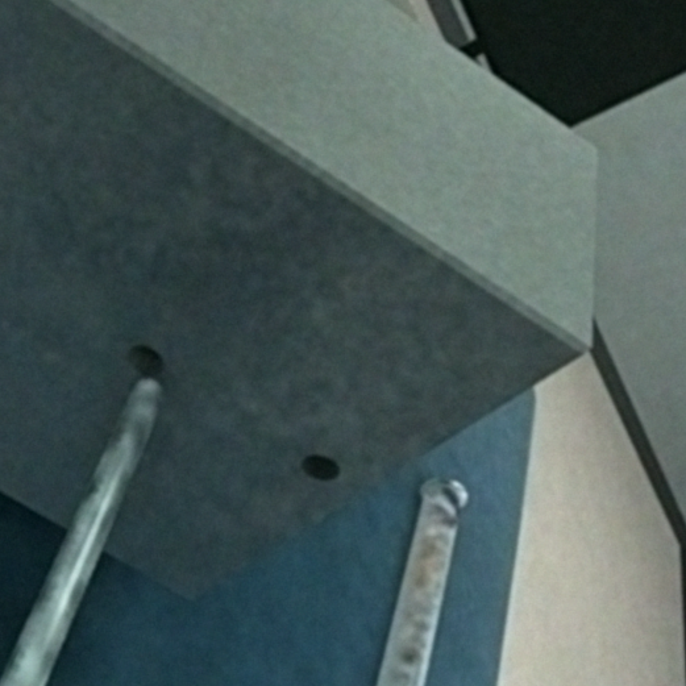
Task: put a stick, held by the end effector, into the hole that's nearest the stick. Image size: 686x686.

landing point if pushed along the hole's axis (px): [158, 375]
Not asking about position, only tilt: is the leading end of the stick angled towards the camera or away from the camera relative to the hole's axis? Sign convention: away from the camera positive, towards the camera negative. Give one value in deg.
-1
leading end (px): [152, 386]
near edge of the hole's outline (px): [152, 348]
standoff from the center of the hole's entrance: 2.3 mm
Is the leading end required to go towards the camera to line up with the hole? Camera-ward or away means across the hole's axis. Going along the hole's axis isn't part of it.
yes
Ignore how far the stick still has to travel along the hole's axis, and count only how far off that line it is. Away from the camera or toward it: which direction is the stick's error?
Away from the camera.
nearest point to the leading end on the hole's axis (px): [139, 372]
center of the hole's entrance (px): [146, 360]
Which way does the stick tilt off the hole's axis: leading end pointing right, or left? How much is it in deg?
4° left
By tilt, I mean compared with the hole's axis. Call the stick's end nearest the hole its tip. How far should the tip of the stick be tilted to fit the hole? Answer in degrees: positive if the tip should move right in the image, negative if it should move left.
+4°
